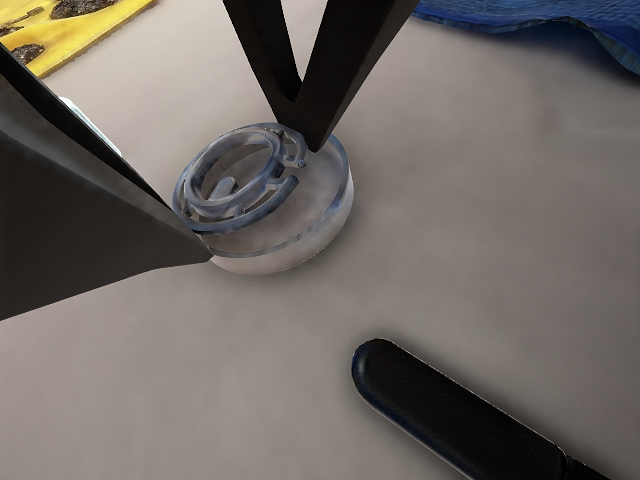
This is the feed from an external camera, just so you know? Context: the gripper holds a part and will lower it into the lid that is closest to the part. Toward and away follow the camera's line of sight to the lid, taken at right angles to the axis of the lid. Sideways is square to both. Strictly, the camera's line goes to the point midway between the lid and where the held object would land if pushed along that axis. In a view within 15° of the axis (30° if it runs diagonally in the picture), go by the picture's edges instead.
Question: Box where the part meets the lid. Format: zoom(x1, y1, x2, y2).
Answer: zoom(50, 40, 400, 390)
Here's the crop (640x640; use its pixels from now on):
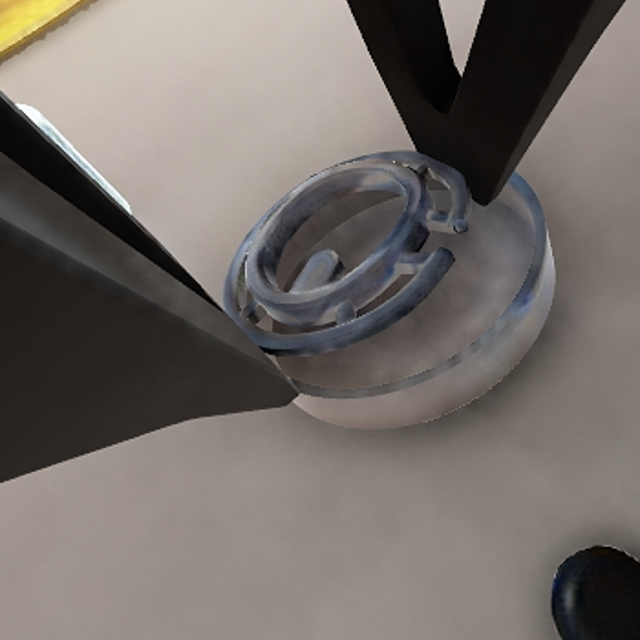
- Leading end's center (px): (351, 247)
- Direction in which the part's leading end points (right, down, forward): [0.33, 0.60, 0.73]
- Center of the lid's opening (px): (385, 258)
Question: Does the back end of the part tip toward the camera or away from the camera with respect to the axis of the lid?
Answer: Away
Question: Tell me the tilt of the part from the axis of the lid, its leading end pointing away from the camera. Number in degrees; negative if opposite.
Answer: -6
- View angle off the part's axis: 57°
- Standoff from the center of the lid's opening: 3.8 mm
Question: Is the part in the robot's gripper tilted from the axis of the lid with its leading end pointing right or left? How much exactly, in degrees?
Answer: Right, 2°
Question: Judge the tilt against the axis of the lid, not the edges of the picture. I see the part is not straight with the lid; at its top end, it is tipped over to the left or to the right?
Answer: It is tipped to the left.
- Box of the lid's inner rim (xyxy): [244, 155, 536, 388]
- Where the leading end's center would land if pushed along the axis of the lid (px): (362, 265)
